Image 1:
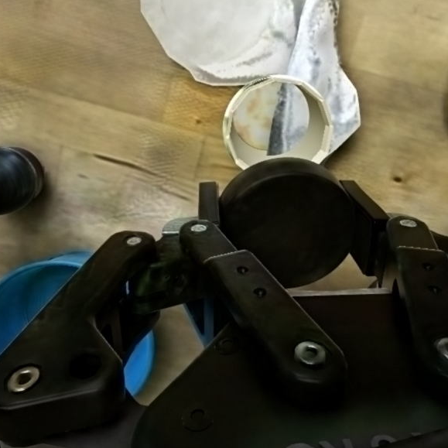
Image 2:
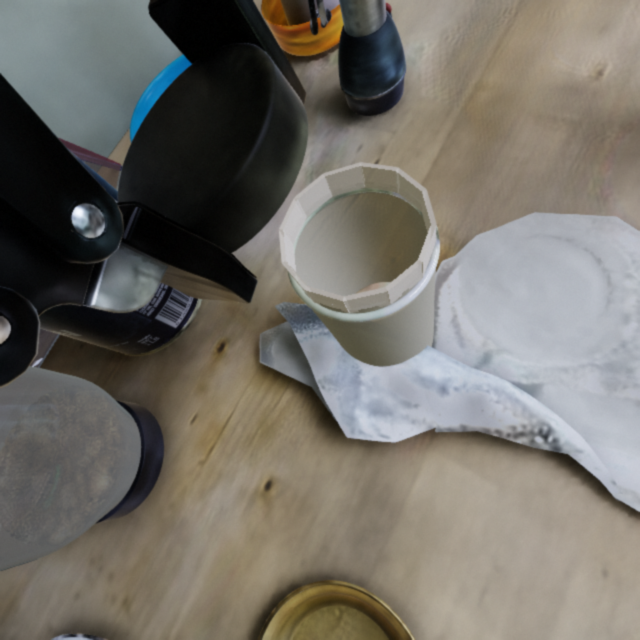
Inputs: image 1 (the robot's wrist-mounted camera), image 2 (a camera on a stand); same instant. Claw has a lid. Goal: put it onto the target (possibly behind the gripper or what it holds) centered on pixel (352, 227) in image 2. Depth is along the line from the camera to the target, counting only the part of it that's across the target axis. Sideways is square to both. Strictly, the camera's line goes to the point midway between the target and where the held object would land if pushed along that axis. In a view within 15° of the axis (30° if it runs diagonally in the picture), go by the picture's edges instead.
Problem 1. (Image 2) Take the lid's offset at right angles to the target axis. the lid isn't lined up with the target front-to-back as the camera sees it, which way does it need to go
forward, toward the camera
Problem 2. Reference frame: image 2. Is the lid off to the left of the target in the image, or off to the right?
It's off to the left.
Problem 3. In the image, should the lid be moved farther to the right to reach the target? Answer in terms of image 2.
Yes
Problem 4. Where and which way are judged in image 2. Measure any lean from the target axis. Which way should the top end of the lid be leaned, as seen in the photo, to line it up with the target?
Right
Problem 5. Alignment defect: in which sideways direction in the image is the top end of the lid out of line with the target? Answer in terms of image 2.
Left
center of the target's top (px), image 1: (279, 132)
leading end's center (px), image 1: (281, 216)
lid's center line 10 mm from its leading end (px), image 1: (286, 230)
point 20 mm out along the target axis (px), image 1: (284, 138)
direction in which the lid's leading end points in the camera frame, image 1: [-0.07, -0.44, 0.90]
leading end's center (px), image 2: (226, 172)
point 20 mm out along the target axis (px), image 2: (336, 178)
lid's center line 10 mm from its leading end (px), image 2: (195, 146)
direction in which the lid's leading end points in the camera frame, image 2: [0.50, 0.26, 0.82]
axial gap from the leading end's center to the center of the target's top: 20.6 mm
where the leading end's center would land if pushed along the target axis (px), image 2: (260, 219)
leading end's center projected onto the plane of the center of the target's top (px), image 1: (276, 201)
